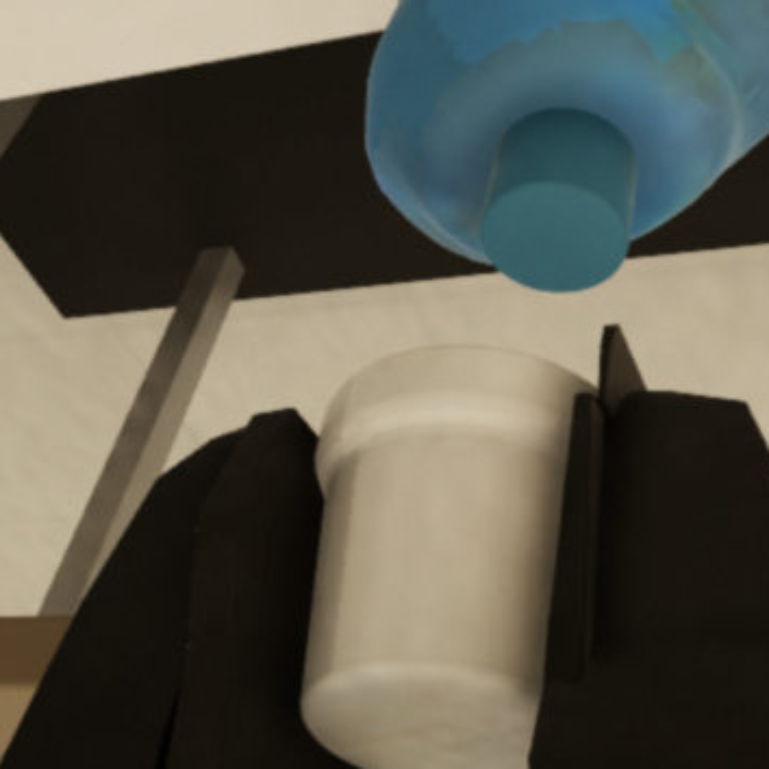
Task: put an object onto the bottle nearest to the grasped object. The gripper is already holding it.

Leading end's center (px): (479, 447)
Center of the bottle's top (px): (552, 242)
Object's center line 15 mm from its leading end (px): (456, 615)
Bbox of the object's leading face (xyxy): [324, 339, 638, 534]
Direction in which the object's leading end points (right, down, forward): [0.11, -0.74, 0.66]
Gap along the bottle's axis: 32.6 mm
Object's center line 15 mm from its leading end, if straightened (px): (447, 614)
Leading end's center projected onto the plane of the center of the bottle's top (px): (530, 182)
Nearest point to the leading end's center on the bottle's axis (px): (510, 505)
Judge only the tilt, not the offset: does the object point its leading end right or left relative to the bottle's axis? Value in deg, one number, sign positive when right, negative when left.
-2.5
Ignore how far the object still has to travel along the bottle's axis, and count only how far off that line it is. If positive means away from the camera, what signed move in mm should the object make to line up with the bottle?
+7.3 mm
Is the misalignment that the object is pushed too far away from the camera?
No
